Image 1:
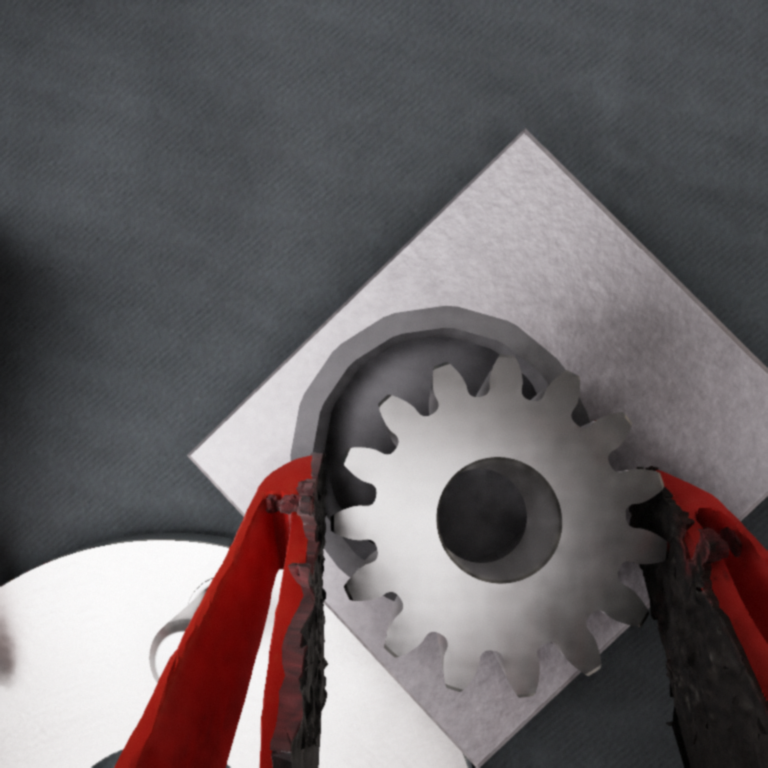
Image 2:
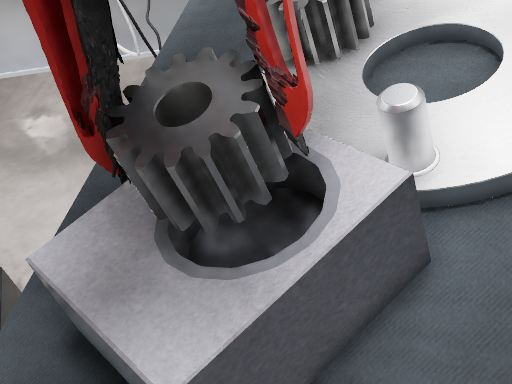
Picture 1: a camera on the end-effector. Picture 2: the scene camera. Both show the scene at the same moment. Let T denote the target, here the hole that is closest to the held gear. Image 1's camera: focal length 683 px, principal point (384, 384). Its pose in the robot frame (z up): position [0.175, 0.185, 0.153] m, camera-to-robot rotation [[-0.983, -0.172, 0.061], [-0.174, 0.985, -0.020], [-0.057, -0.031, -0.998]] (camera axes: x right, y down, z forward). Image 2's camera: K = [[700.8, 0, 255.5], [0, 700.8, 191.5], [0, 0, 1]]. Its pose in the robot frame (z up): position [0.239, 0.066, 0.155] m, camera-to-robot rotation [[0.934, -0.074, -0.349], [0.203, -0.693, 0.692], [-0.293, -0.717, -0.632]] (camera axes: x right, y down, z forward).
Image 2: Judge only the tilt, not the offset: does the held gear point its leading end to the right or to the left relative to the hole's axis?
right
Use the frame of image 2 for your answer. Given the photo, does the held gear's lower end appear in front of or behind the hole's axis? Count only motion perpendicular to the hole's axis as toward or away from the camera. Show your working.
Leading end at (218, 170), hole at (244, 204)
Gap along the axis ≈ 6.3 mm
Pushed straight in, it lands at (225, 186)
Its miss has a component of 24.0 px away from the viewer
Scale that way ≈ 2.29 px/mm
Offset = 24.0 / 2.29 = 10.5 mm
Final answer: behind
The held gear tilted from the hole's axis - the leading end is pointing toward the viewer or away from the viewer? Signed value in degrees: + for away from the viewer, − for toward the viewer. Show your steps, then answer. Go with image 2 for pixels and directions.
If it were straight, the held gear would be seen about 54° from end-on
It's seen about 46° from end-on
Its tail end leans 54 - 46 = 8° toward the viewer, so its leading end points away from the viewer
Final answer: 8
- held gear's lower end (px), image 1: (479, 515)
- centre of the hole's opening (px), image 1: (440, 456)
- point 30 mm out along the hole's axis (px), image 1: (446, 474)
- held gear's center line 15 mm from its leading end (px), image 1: (489, 517)
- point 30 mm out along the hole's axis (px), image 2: (207, 116)
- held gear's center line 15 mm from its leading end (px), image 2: (198, 132)
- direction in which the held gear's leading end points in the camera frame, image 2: [0.31, 0.62, 0.73]
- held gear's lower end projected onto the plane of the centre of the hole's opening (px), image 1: (476, 509)
